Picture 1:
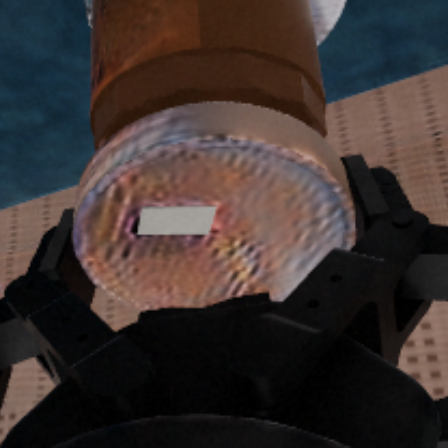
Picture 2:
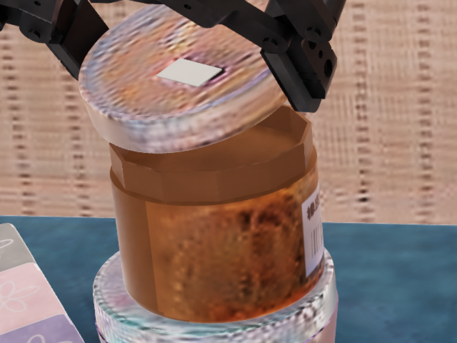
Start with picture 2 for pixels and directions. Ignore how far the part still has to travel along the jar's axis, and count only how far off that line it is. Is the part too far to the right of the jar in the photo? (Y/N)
N

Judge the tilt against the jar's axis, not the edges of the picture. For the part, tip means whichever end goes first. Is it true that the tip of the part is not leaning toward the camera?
Yes

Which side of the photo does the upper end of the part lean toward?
The left.

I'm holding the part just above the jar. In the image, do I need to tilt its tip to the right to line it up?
No

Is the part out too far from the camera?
No

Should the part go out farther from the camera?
Yes
